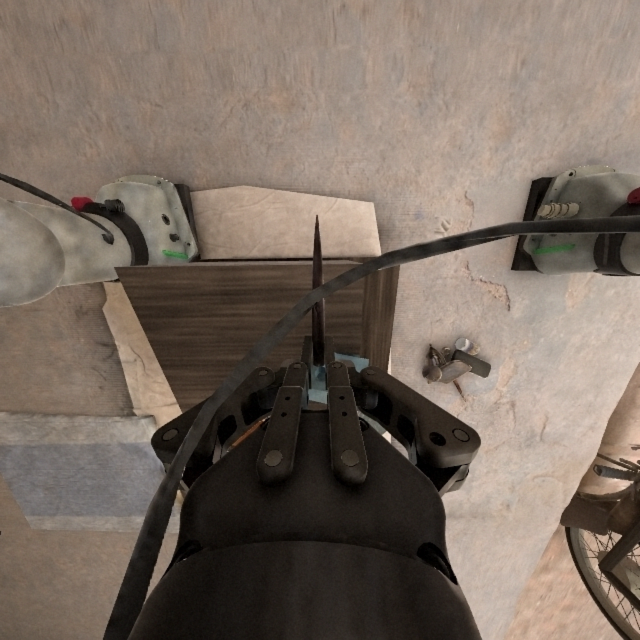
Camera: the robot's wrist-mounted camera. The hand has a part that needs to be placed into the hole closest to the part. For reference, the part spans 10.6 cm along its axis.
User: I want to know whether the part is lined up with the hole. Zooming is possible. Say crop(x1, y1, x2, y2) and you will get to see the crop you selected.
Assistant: crop(240, 290, 380, 430)
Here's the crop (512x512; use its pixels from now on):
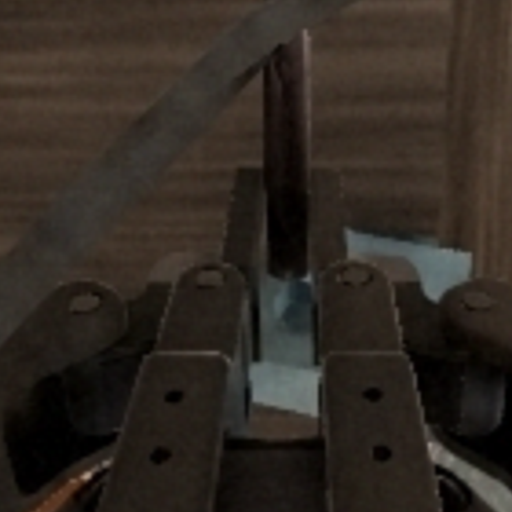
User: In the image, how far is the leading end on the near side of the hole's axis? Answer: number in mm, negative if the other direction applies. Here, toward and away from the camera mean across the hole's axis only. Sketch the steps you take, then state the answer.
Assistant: Leading end at [288, 265], hole at [305, 305]
Gap along the axis ≈ 26.9 mm
Pushed straight in, it lands at [290, 324]
Its miss has a component of 18.9 px to the near side
Scale that way ≈ 3.7 px/mm
Offset = 18.9 / 3.7 = 5.1 mm
Final answer: 5.1
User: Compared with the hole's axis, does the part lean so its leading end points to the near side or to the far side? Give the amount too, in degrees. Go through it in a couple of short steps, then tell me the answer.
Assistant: If it were straight, the part would be seen about 32° from end-on
It's seen about 50° from end-on
Its tail end leans 50 - 32 = 18° to the far side, so its leading end points to the near side
Final answer: near side, 18°
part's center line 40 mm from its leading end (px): [287, 104]
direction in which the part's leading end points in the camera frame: [0.01, 0.88, 0.47]
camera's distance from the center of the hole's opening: 20.0 cm
